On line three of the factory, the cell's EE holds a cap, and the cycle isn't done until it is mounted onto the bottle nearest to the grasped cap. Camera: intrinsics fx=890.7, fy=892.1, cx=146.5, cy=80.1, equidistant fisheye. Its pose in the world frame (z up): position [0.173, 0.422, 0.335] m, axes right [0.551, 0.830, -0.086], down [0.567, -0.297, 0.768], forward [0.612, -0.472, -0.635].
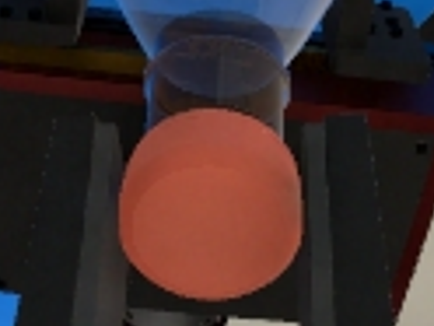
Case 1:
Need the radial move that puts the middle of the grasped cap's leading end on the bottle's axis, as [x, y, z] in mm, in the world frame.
[3.6, -2.4, 0.0]
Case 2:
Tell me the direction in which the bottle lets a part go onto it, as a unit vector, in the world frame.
[0.00, 0.00, -1.00]
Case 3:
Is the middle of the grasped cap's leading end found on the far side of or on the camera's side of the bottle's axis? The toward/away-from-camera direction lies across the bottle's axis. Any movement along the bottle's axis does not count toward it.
Camera's side
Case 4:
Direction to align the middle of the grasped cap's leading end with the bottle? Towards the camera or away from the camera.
Away
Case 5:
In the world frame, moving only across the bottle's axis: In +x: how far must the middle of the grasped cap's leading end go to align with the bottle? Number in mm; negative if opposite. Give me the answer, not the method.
+3.6
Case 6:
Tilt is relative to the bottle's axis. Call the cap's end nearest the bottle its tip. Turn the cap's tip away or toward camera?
toward
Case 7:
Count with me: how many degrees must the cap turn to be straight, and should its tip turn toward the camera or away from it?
25 degrees, toward the camera.
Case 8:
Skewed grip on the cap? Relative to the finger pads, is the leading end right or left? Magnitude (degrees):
0°
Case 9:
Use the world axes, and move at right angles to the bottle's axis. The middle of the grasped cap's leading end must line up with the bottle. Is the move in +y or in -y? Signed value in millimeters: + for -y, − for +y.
+2.4
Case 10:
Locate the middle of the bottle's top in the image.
(213, 146)
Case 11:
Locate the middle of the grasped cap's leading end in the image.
(212, 183)
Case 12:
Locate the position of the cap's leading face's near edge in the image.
(217, 106)
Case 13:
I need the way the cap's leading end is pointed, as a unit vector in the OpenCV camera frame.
[0.10, -0.42, 0.90]
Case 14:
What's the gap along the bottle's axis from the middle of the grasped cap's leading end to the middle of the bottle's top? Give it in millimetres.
10.9 mm
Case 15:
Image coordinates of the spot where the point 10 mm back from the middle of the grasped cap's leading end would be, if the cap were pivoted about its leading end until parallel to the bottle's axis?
(210, 233)
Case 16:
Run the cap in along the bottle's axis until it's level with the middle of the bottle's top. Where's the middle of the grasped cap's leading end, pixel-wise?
(215, 132)
